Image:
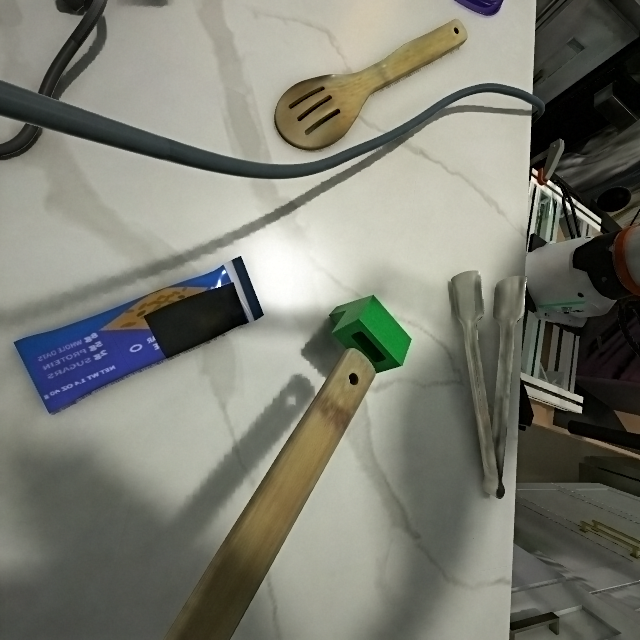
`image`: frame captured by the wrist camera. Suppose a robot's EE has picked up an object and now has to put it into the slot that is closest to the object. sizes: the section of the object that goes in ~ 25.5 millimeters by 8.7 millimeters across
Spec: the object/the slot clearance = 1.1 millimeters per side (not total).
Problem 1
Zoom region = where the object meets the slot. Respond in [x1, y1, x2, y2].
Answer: [210, 280, 420, 490]
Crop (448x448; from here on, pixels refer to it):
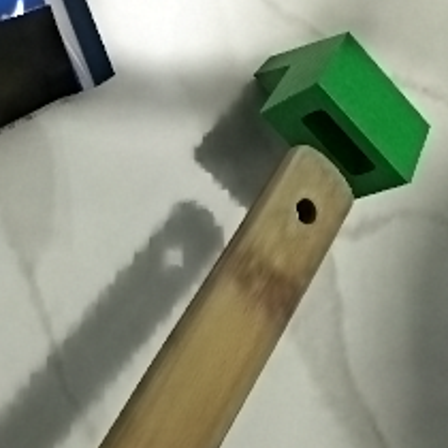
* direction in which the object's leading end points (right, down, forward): [0.51, -0.63, 0.58]

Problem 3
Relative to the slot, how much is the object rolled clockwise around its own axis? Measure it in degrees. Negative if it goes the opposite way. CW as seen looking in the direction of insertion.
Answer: -2
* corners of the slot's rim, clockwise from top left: [298, 118], [322, 107], [378, 169], [353, 177]

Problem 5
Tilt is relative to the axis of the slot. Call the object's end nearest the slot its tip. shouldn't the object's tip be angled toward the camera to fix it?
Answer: no

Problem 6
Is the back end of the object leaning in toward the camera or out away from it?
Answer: away
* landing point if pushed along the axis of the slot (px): [336, 141]
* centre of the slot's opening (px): [338, 143]
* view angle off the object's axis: 56 deg
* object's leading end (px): [325, 165]

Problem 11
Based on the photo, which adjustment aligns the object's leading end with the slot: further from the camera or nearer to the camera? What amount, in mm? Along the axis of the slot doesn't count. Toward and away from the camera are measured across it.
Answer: further, 0.6 mm
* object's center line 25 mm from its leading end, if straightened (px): [294, 226]
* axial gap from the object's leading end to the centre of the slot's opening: 10.8 mm
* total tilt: 6 deg
